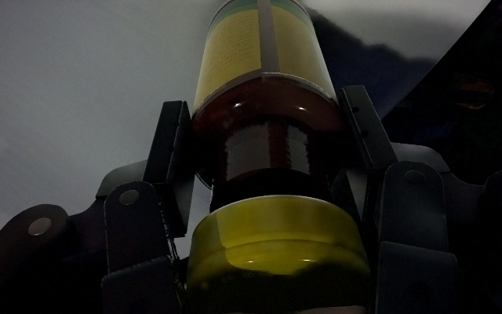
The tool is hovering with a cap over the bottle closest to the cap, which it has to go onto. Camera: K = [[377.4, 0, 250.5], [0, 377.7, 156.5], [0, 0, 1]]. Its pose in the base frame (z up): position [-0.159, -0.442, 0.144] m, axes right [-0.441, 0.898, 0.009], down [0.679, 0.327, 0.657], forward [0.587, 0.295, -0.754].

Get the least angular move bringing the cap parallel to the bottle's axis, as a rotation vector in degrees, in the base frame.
[4, -6, 0]
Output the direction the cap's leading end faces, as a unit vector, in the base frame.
[-0.10, -0.07, -0.99]
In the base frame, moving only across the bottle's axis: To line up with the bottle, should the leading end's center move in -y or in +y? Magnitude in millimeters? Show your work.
Move right ≈ -0.3 mm, along [-0.51, 0.86, 0.00]
Move away from the camera ≈ 0.7 mm, along [0.86, 0.51, 0.00]
y: -0.3 × 0.86 + 0.7 × 0.51 = 0.1 mm
Final answer: +y, 0.1 mm
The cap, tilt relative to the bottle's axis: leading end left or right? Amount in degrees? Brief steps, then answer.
Leading end at [274, 243]
10 mm back along its center line: [277, 284]
If it were straight, that would be at [277, 281]
The difference has a component of 0.4 px right
At about 4.53 px/mm, that's 0.4 / 4.53 = 0.1 mm
Its back end leans asin(0.1 / 10) = 1° that way, so its leading end points left
Final answer: Left, 1 deg
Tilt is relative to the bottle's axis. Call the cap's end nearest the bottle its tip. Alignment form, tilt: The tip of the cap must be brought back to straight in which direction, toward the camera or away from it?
The tip must be brought back 7° away from the camera.
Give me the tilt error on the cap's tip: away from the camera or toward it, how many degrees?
Toward the camera, 7°
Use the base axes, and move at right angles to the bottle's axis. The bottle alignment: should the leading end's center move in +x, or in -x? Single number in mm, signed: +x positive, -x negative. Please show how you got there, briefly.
Move right ≈ -0.3 mm, along [-0.51, 0.86, 0.00]
Move away from the camera ≈ 0.7 mm, along [0.86, 0.51, 0.00]
x: -0.3 × -0.51 + 0.7 × 0.86 = 0.8 mm
Final answer: +0.8
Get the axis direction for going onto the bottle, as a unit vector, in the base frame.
[0.00, 0.00, -1.00]
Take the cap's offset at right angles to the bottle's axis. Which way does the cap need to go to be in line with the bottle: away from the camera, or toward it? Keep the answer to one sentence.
It needs to go away from the camera.
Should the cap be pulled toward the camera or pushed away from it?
pushed
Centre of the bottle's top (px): [271, 213]
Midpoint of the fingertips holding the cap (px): [264, 115]
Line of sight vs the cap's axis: 61 deg
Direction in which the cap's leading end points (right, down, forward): [-0.03, -0.75, 0.67]
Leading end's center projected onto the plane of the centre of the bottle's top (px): [272, 211]
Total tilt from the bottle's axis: 7 deg
